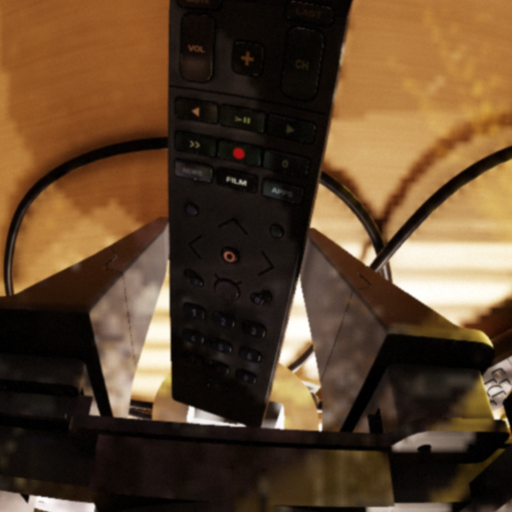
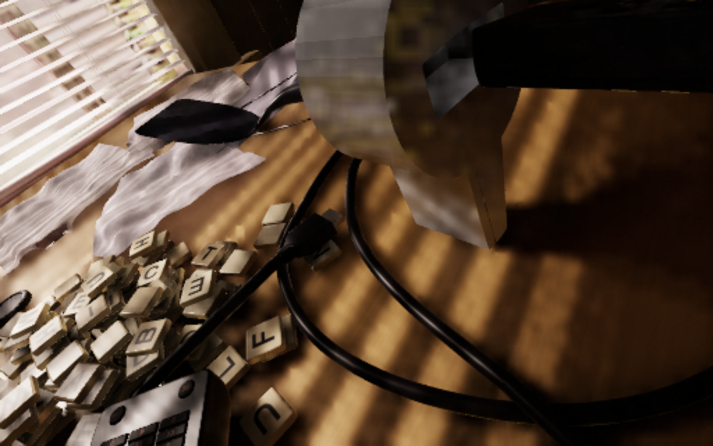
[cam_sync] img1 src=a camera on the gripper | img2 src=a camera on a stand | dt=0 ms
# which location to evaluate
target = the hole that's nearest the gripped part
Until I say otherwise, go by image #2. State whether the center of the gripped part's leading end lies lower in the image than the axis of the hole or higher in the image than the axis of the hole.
Higher

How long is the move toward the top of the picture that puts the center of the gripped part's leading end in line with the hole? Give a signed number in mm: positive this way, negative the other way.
-4.5

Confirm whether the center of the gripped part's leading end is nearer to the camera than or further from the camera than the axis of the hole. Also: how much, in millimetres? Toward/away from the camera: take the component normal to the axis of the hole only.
7.4 mm further

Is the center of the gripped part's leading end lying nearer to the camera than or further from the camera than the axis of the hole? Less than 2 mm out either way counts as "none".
Further

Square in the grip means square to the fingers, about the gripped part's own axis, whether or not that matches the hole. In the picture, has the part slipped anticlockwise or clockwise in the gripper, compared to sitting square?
clockwise

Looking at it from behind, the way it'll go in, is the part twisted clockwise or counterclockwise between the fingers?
clockwise

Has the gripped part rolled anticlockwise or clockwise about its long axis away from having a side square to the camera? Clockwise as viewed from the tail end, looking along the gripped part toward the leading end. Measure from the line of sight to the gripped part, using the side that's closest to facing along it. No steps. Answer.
Anticlockwise

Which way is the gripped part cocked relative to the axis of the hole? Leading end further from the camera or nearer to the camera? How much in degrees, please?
1° nearer

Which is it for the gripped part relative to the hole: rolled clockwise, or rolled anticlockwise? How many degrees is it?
12° clockwise
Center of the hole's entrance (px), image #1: (237, 413)
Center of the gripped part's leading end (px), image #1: (220, 402)
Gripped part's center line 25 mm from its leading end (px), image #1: (224, 368)
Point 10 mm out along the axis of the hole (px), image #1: (239, 401)
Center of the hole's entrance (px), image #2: (469, 59)
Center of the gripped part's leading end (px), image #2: (506, 43)
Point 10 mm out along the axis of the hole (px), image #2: (496, 58)
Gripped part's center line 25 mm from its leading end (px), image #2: (587, 38)
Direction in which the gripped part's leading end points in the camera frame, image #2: [-0.68, -0.26, 0.69]
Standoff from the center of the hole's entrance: 8.8 mm
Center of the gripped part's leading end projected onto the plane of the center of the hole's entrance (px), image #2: (483, 44)
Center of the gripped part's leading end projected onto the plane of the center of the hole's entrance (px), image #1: (219, 412)
